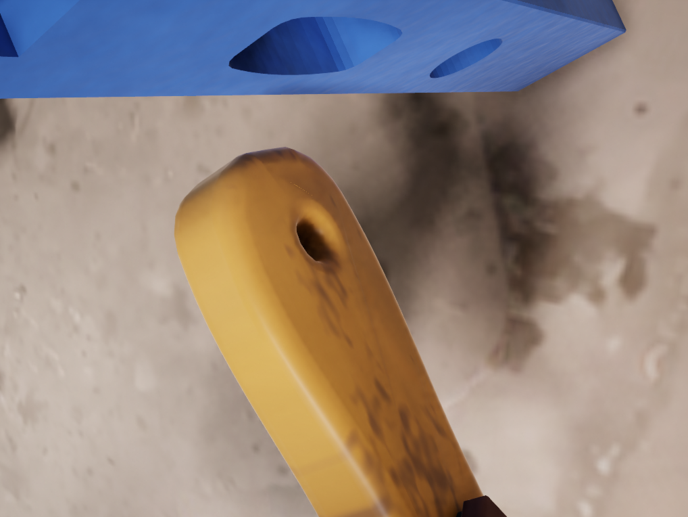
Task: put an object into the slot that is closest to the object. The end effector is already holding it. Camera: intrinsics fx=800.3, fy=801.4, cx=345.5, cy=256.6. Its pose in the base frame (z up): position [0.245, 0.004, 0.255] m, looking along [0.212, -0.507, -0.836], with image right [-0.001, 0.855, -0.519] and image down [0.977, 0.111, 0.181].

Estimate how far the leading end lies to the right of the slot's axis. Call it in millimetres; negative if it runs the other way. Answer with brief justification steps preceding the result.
Leading end at (238, 166), slot at (322, 48)
Gap along the axis ≈ 11.7 mm
Pushed straight in, it lands at (210, 103)
Its miss has a component of 124.5 px to the left
Scale that way ≈ 5.99 px/mm
Offset = 124.5 / 5.99 = 20.8 mm
So: -20.8

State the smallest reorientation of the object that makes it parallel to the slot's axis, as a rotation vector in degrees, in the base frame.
[1, -2, -2]

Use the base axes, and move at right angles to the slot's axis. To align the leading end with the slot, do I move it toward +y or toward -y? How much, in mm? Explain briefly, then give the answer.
Move to the right ≈ 20.8 mm, along [-0.40, 0.74, -0.55]
Move away from the viewer ≈ -2.8 mm, along [0.26, -0.48, -0.84]
y: 20.8 × 0.74 + -2.8 × -0.48 = 16.7 mm
So: +y, 16.7 mm

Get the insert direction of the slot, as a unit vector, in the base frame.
[-0.88, -0.47, 0.00]

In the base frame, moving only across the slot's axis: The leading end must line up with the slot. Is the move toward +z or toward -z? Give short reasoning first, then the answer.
Move to the right ≈ 20.8 mm, along [-0.40, 0.74, -0.55]
Move away from the viewer ≈ -2.8 mm, along [0.26, -0.48, -0.84]
z: 20.8 × -0.55 + -2.8 × -0.84 = -9.1 mm
So: -z

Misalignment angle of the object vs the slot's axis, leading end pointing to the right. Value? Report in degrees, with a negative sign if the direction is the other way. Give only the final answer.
-3

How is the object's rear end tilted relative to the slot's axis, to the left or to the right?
Right

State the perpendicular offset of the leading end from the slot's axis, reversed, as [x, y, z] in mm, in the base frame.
[-9.0, 16.7, -9.0]

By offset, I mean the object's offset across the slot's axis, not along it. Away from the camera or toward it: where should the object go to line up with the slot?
Toward it

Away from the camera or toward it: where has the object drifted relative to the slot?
Away from it

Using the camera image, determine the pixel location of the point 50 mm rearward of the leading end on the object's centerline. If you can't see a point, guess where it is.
(371, 435)

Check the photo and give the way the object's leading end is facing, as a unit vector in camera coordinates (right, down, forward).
[-0.44, -0.89, 0.05]

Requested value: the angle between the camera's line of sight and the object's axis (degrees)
78°
